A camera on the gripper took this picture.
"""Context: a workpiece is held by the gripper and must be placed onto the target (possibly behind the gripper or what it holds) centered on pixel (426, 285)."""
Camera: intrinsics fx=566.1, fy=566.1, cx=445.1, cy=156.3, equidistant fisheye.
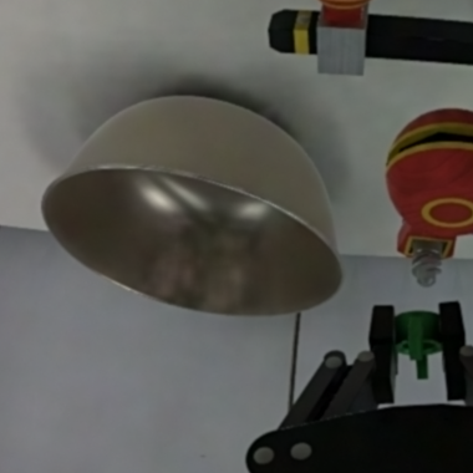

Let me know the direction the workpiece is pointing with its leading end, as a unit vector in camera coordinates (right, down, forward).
[-0.04, -0.80, 0.60]
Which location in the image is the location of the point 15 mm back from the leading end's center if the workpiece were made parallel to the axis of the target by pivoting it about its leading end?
[417, 359]
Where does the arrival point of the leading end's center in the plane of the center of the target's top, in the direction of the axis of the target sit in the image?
[418, 284]
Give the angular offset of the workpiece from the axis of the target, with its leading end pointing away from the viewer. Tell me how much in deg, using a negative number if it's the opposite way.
1
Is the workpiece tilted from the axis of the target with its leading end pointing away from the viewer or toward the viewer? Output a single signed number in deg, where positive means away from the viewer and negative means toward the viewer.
1
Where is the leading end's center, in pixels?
[418, 318]
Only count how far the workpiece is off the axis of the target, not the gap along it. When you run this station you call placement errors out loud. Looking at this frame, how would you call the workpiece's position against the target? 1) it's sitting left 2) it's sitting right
1
